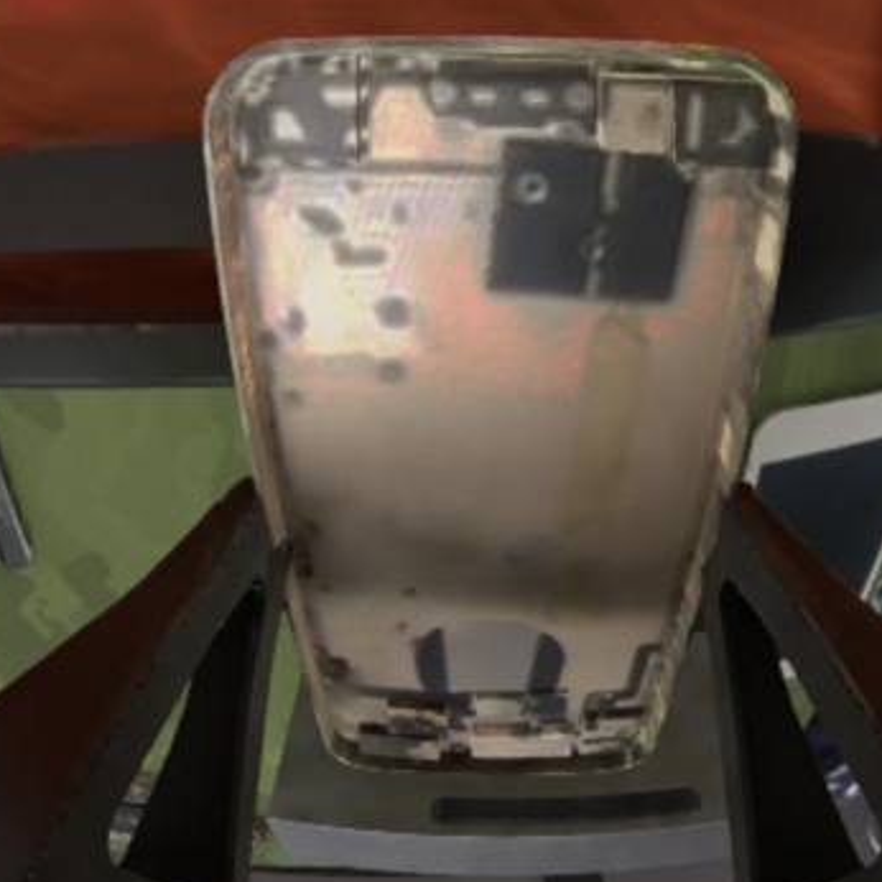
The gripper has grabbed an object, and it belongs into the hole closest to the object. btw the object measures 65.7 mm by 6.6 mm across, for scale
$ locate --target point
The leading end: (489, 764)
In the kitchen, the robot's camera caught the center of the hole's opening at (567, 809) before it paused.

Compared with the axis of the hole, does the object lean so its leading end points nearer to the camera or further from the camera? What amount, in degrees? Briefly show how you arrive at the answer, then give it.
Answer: If it were straight, the object would be seen about 28° from end-on
It's seen about 27° from end-on
Its back end leans 28 - 27 = 1° nearer to the camera, so its leading end points further from the camera
=> 1 degree further

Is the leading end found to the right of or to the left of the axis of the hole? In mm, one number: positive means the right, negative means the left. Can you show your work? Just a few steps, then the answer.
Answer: Leading end at (489, 764), hole at (567, 809)
Gap along the axis ≈ 32.9 mm
Pushed straight in, it lands at (489, 822)
Its miss has a component of 76.9 px to the left
Scale that way ≈ 4.17 px/mm
Offset = 76.9 / 4.17 = 18.4 mm
=> -18.4

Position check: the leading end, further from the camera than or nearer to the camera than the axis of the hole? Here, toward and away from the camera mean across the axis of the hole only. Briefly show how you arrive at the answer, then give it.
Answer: Leading end at (489, 764), hole at (567, 809)
Gap along the axis ≈ 32.9 mm
Pushed straight in, it lands at (489, 822)
Its miss has a component of 19.3 px nearer to the camera
Scale that way ≈ 3.39 px/mm
Offset = 19.3 / 3.39 = 5.7 mm
=> nearer

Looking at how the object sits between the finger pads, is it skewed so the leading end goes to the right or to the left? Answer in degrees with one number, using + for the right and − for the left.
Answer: 0

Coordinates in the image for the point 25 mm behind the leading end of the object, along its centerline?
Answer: (490, 706)

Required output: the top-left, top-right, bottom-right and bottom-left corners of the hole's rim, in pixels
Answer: (430, 796), (698, 785), (703, 810), (428, 821)

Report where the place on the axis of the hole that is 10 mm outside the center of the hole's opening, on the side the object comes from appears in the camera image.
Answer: (571, 793)

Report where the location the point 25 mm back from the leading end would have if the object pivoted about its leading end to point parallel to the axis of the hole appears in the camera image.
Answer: (489, 704)

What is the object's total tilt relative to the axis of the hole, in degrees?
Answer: 1
